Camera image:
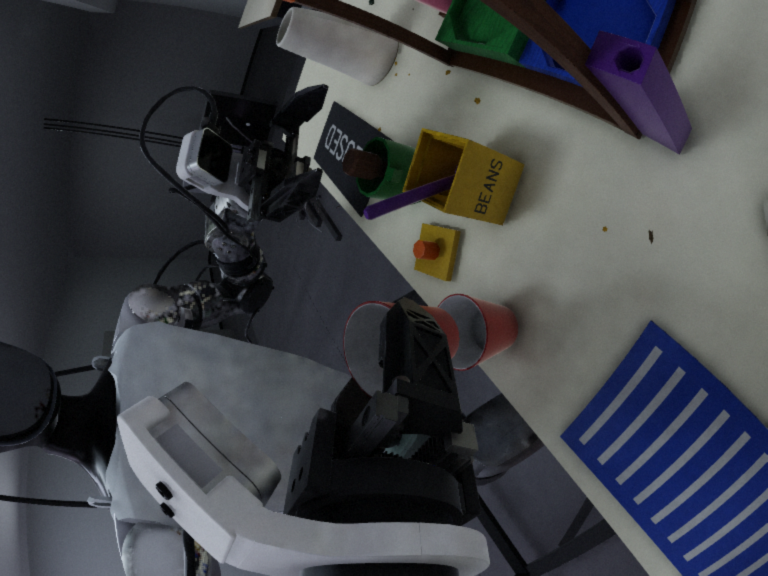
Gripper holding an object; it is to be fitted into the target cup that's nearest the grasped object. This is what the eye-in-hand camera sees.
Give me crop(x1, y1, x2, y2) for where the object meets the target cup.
crop(290, 240, 560, 510)
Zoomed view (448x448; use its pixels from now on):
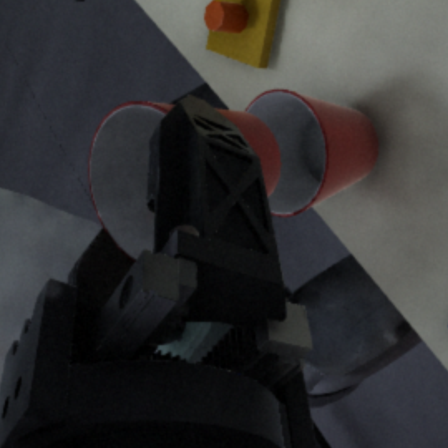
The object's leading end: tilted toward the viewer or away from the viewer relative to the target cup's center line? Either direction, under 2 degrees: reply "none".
Away
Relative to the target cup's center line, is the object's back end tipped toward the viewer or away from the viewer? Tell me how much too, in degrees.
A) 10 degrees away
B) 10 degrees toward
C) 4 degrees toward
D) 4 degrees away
B
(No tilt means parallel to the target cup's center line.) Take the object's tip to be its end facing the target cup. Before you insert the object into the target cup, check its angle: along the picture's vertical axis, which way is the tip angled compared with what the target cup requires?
Up
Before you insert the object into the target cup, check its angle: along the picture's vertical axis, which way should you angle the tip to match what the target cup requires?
Down
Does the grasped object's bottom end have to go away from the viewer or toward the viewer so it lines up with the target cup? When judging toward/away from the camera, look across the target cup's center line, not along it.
Away
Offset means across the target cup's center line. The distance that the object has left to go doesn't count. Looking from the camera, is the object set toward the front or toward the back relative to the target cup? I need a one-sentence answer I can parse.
It is set toward the front.
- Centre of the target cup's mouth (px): (278, 153)
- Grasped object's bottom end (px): (241, 158)
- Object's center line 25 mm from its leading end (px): (197, 172)
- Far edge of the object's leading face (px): (204, 162)
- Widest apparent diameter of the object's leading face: 97 px
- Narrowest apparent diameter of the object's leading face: 76 px
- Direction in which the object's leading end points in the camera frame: [0.69, -0.09, 0.71]
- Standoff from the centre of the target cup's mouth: 33.1 mm
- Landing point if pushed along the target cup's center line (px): (300, 152)
